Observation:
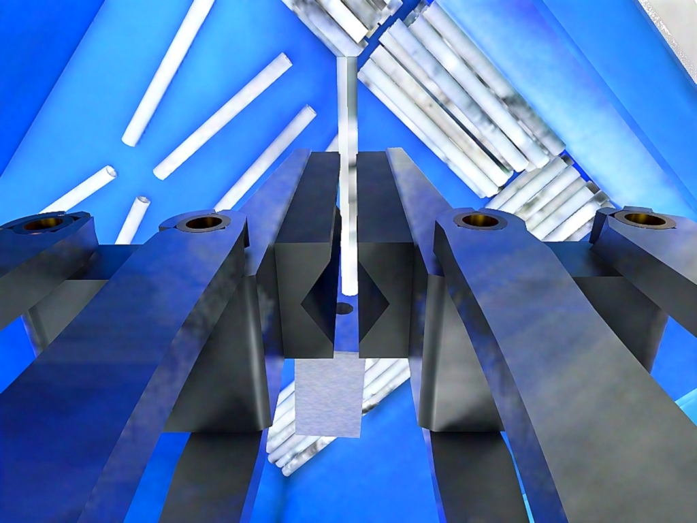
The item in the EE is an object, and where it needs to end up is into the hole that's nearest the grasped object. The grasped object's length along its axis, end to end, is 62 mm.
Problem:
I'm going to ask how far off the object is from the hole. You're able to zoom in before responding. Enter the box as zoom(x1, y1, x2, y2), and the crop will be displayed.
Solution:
zoom(270, 180, 430, 340)
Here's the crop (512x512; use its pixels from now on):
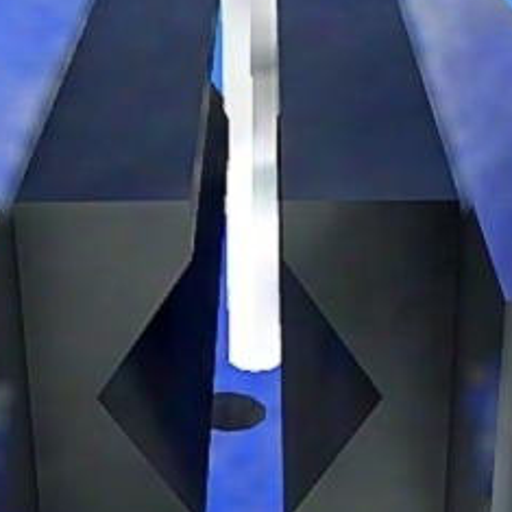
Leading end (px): (256, 357)
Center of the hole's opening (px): (228, 411)
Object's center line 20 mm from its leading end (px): (252, 150)
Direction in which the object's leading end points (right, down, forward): [0.02, 0.90, 0.43]
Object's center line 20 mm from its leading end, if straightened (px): (266, 151)
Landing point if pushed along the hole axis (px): (252, 425)

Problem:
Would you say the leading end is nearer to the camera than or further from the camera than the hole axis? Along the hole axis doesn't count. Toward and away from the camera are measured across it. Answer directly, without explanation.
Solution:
Nearer

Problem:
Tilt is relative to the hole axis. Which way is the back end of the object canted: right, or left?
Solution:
It's canted left.

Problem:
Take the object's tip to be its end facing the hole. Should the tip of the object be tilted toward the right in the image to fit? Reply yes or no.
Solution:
no

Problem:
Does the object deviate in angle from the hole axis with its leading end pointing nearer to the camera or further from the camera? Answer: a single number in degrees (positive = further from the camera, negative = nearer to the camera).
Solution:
-1
